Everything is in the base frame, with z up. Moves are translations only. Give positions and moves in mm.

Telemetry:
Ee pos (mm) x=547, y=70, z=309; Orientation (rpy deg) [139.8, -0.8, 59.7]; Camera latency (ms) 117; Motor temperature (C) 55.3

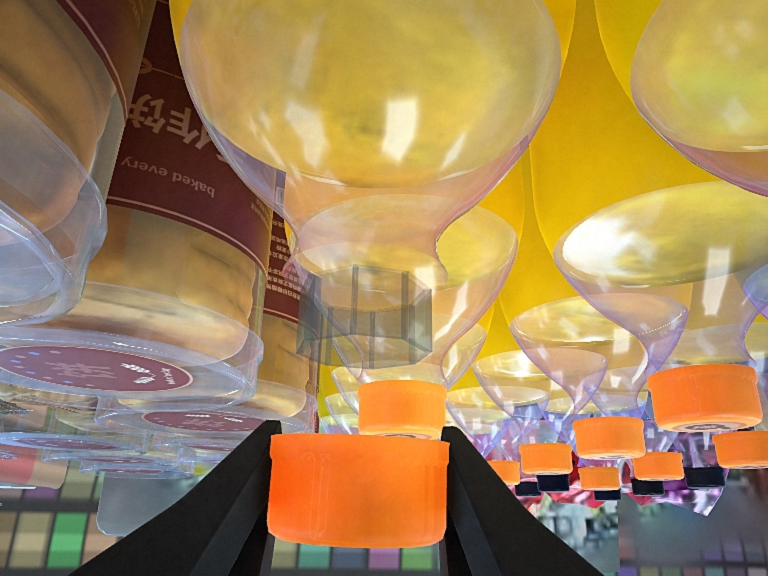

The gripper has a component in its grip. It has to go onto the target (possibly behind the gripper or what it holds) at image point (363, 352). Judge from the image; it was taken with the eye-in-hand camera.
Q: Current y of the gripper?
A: 70 mm
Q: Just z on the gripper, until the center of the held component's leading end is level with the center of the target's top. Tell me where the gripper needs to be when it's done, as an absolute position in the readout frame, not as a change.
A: x=547, y=70, z=292
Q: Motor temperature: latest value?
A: 55.3 C
